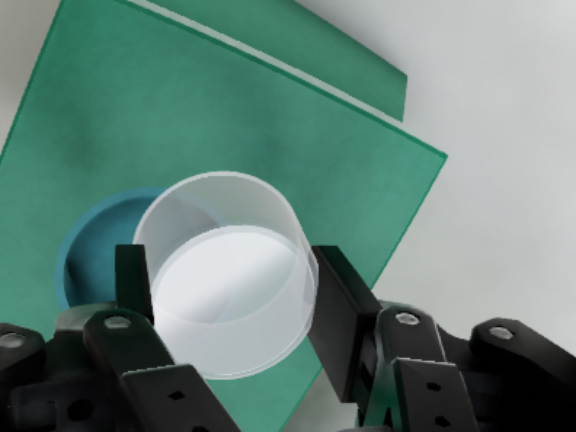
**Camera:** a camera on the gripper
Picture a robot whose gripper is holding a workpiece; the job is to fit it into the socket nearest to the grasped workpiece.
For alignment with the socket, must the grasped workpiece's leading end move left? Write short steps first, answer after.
Leading end at [217, 252], socket at [149, 278]
Gap along the axis ≈ 3.7 mm
Pushed straight in, it lands at [215, 247]
Its miss has a component of 71.0 px right
Scale that way ≈ 3.72 px/mm
Offset = 71.0 / 3.72 = 19.1 mm
Answer: yes

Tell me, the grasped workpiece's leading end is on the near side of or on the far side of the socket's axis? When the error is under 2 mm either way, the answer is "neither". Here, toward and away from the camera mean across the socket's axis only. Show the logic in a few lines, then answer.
Leading end at [217, 252], socket at [149, 278]
Gap along the axis ≈ 3.7 mm
Pushed straight in, it lands at [215, 247]
Its miss has a component of 16.3 px to the near side
Scale that way ≈ 3.35 px/mm
Offset = 16.3 / 3.35 = 4.9 mm
Answer: near side

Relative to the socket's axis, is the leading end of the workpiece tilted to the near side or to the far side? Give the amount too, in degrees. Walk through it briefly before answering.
If it were straight, the workpiece would be seen about 26° from end-on
It's seen about 29° from end-on
Its back end leans 29 - 26 = 3° to the far side, so its leading end points to the near side
Answer: 3° to the near side
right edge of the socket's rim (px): [235, 259]
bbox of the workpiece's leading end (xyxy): [132, 171, 300, 325]
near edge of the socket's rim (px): [129, 198]
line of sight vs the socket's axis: 27°
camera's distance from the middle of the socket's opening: 19.5 cm
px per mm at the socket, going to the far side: 3.3
